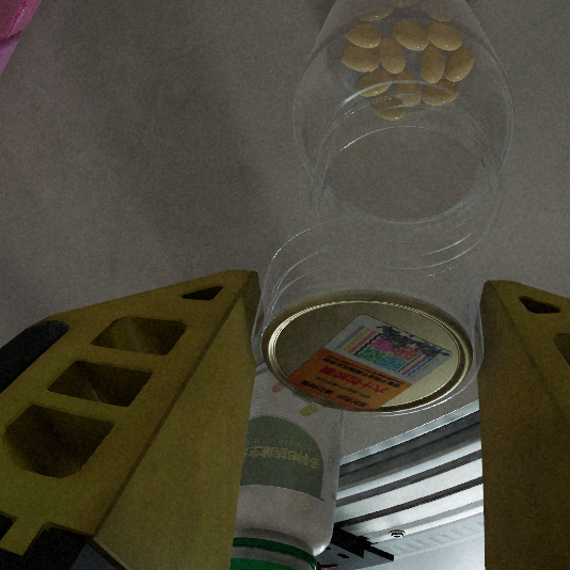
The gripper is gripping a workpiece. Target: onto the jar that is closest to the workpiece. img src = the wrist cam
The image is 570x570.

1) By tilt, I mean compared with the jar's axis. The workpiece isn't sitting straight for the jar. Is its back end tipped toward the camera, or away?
Away

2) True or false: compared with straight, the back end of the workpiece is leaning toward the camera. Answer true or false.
false

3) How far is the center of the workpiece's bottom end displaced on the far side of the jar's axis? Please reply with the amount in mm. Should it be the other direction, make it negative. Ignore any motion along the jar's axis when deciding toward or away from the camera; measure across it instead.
+18

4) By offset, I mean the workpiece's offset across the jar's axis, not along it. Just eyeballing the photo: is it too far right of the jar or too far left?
It's too far left.

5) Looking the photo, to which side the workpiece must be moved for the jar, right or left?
Right

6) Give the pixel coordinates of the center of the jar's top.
(405, 206)

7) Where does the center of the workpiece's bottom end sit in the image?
(370, 296)

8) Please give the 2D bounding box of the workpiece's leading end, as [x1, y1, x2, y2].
[265, 215, 477, 357]

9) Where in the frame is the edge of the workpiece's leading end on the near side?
(371, 215)

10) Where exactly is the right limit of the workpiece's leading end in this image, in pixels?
(476, 298)

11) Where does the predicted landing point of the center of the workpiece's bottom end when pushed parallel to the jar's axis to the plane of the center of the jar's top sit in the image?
(371, 282)

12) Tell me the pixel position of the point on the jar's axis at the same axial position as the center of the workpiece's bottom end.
(406, 218)
